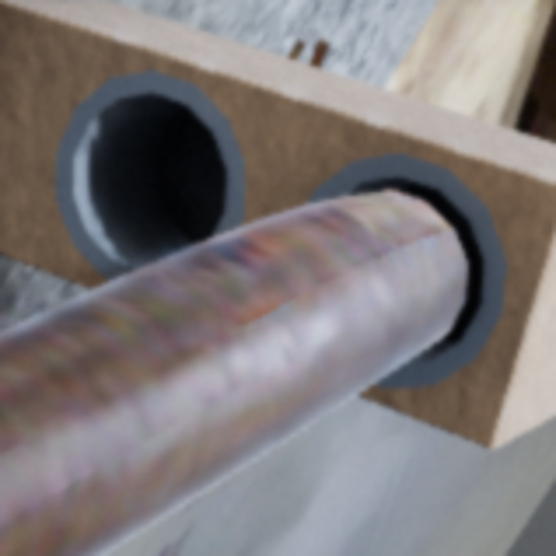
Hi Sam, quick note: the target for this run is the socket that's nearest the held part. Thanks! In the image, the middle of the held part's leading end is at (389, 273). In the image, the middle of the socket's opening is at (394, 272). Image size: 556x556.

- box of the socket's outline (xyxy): [309, 177, 482, 366]
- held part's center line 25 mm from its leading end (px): (322, 304)
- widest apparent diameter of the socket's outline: 189 px
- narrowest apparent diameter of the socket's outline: 172 px
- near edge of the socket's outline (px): (481, 248)
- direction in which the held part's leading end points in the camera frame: [0.45, -0.20, 0.87]
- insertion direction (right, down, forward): [0.48, -0.14, 0.87]
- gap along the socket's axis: 2.3 mm
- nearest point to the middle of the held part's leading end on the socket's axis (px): (388, 274)
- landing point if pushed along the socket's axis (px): (394, 271)

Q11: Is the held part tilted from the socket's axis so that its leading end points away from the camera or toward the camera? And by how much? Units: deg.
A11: 0°
